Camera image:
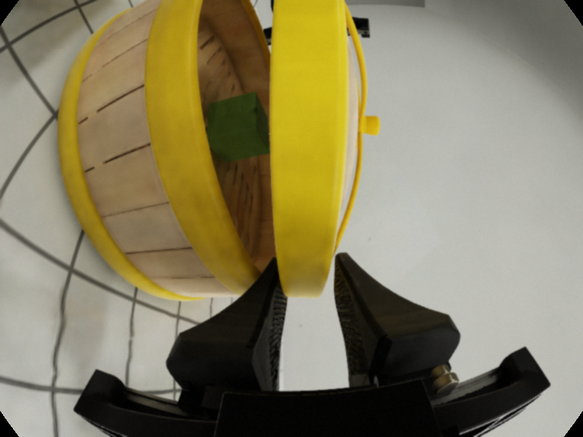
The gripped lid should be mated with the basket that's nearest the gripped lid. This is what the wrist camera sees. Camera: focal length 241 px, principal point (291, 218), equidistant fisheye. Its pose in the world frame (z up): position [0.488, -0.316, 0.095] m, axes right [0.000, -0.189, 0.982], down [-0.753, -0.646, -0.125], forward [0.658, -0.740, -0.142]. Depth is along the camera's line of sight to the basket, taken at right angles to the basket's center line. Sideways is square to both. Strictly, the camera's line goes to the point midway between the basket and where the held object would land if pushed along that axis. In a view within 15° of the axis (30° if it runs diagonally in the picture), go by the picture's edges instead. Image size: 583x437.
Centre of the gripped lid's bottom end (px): (299, 121)
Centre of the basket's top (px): (271, 127)
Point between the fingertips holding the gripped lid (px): (307, 270)
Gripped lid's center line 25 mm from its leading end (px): (337, 122)
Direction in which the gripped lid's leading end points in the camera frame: [-0.99, -0.05, 0.09]
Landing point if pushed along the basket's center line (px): (270, 126)
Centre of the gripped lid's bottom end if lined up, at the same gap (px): (299, 122)
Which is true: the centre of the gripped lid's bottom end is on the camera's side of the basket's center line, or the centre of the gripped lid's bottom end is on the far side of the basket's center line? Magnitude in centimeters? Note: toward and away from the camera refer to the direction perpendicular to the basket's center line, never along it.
Unclear from this view: somewhere between 1.30 cm to the camera's side and 0.40 cm to the far side. I'd look again from closer, or from another side.
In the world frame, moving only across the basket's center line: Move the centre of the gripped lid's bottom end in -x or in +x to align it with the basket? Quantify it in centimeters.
0.21 cm +x
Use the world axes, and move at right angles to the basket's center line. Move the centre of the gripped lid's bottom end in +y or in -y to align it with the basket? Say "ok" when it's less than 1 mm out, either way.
-y
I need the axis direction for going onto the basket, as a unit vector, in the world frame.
[0.00, 0.00, -1.00]
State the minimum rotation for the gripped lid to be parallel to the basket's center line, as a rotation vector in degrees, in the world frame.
[-9, 6, 0]
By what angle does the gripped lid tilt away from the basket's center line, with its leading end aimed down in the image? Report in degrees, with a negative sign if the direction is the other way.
-10
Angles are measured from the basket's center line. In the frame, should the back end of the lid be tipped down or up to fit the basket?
up
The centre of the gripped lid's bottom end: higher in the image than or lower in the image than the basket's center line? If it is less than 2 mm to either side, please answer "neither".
neither
